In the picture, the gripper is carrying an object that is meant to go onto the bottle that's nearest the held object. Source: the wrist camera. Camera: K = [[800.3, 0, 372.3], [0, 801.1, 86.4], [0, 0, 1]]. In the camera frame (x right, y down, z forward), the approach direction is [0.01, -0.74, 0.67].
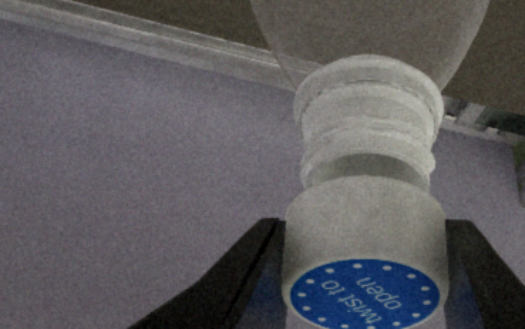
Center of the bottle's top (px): [367, 188]
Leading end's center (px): [365, 223]
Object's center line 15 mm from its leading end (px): [364, 296]
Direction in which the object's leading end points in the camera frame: [0.00, -0.73, 0.69]
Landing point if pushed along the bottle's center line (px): [366, 182]
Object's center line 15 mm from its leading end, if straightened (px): [364, 296]

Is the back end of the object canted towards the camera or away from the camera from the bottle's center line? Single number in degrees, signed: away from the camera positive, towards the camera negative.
-1

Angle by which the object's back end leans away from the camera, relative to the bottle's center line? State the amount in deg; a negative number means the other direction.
-1

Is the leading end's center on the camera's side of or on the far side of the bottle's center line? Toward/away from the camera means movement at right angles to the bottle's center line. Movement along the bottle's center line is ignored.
Camera's side

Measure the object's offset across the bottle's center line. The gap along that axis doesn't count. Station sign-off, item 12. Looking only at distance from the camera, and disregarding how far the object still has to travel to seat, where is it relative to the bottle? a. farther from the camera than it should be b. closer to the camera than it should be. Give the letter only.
b
